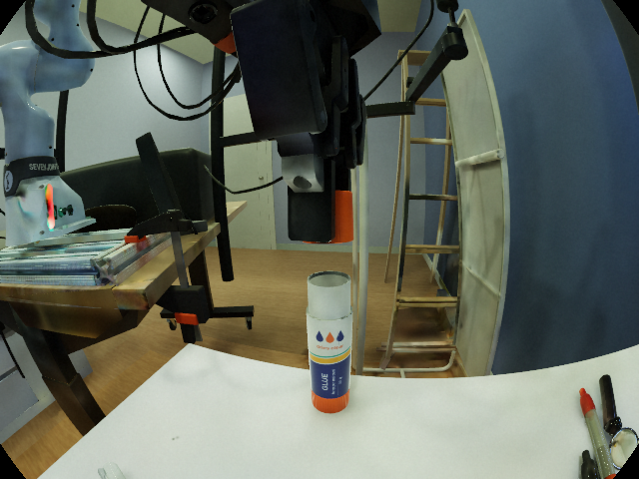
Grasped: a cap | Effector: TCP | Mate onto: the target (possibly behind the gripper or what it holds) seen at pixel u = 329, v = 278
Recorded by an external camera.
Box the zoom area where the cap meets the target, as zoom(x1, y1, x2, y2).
zoom(290, 210, 390, 310)
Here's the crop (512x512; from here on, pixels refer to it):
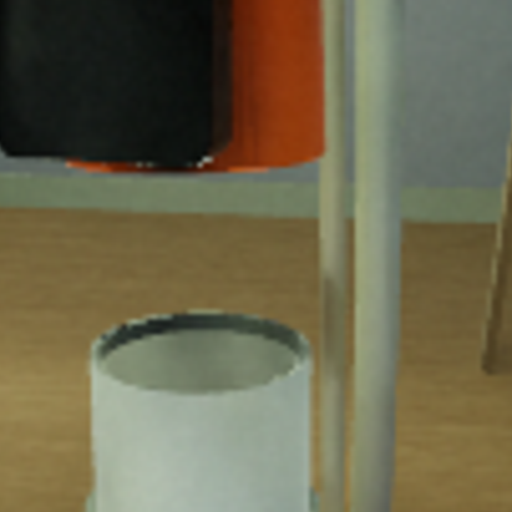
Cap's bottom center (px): [193, 155]
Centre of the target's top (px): [200, 349]
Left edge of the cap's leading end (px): [61, 159]
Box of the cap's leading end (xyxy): [60, 139, 326, 175]
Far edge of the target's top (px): [199, 311]
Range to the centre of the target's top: 14.4 cm
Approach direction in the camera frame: [0.03, 0.97, 0.23]
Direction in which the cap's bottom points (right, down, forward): [0.03, 0.99, 0.12]
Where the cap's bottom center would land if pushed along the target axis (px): [197, 350]
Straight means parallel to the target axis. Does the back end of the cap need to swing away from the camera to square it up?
No
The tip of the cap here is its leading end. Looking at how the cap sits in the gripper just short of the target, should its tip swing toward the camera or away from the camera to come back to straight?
Its tip should swing 6.0° away from the camera.
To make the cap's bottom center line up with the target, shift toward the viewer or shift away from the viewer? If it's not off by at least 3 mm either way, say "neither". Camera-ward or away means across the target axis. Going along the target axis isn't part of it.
neither
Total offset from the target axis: 0.0004 m
